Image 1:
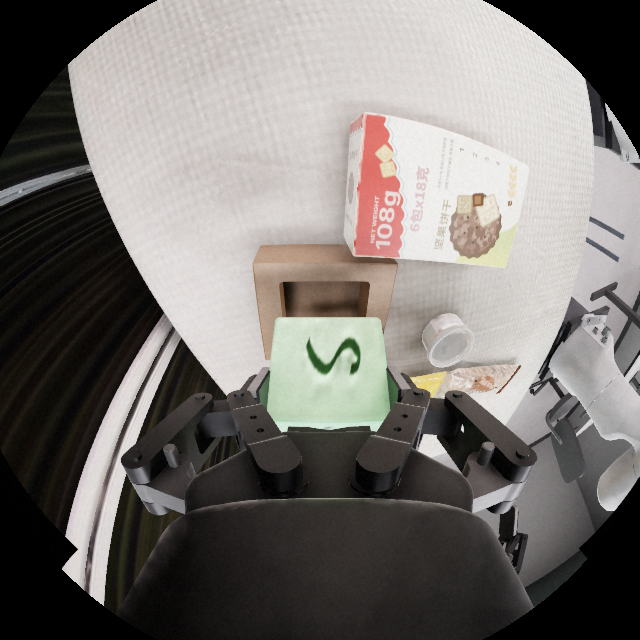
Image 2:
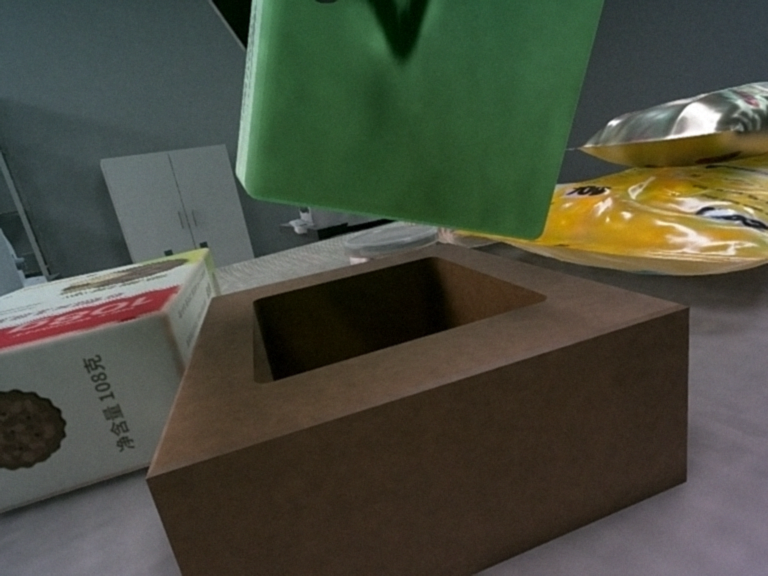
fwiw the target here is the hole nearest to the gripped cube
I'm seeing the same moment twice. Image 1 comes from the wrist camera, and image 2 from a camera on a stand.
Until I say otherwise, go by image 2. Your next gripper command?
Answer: Swing the gripped cube's rear end 20 degrees to the left, pivoting on its leading end. Roll it 3 degrees clockwise, as seen from its rear end. Move the gripped cube 3 mm to the left and 2 mm toward the viewer. Then push it straight in.
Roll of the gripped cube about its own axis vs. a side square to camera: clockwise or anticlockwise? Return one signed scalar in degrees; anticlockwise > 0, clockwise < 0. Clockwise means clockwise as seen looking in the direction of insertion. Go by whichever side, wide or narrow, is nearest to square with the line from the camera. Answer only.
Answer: 18
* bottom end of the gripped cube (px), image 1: (328, 341)
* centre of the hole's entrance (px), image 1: (324, 317)
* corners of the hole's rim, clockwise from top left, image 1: (279, 281), (372, 281), (361, 347), (284, 348)
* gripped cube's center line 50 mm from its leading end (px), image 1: (329, 404)
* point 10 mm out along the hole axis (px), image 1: (325, 325)
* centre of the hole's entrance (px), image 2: (374, 299)
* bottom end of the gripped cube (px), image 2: (367, 206)
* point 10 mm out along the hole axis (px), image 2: (368, 266)
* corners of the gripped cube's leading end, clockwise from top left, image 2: (235, 179), (423, 210), (549, 244), (245, 198)
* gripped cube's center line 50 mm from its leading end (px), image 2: (399, 10)
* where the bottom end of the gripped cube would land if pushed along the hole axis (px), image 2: (383, 296)
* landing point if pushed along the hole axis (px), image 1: (325, 320)
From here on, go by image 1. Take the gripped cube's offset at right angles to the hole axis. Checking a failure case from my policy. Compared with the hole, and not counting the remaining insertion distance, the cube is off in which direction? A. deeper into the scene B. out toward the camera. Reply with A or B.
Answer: A
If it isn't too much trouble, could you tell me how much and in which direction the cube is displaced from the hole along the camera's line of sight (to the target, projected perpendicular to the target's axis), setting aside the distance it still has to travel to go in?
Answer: 3 mm away from the camera
